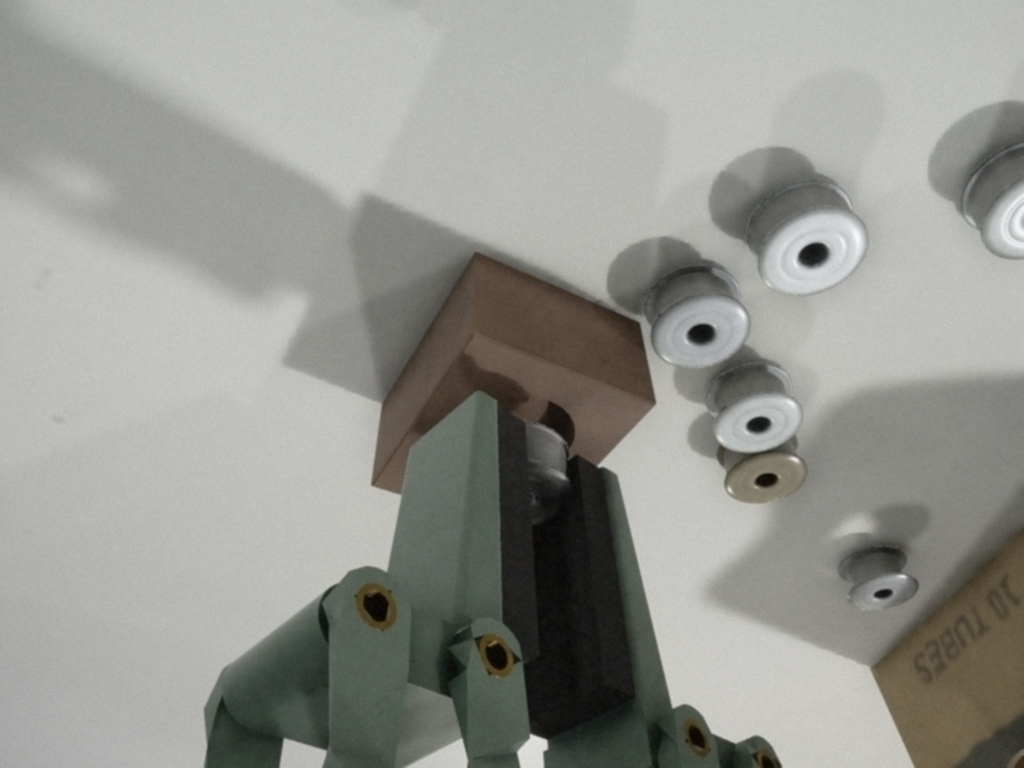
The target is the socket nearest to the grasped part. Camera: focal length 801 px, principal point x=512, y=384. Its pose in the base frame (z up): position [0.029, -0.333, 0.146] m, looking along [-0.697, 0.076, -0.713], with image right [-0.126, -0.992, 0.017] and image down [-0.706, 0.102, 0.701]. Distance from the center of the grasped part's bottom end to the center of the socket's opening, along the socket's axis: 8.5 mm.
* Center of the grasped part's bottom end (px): x=516, y=453
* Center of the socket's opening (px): x=519, y=434
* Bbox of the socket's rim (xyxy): [463, 395, 575, 470]
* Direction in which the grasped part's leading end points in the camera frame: [-0.02, -0.70, 0.71]
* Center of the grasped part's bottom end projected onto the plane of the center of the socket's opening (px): x=515, y=423
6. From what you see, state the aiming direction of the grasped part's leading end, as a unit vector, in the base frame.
[0.00, 0.00, -1.00]
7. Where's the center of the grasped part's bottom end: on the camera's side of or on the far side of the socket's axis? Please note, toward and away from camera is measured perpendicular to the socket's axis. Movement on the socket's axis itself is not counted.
Camera's side
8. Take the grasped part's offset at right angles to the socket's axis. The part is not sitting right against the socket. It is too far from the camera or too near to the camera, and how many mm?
Too near to the camera, by 4 mm.
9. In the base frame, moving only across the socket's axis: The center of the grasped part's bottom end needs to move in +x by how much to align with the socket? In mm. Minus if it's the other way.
-4
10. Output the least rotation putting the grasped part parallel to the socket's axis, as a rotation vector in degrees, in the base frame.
[0, 0, 0]
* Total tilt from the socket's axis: 0°
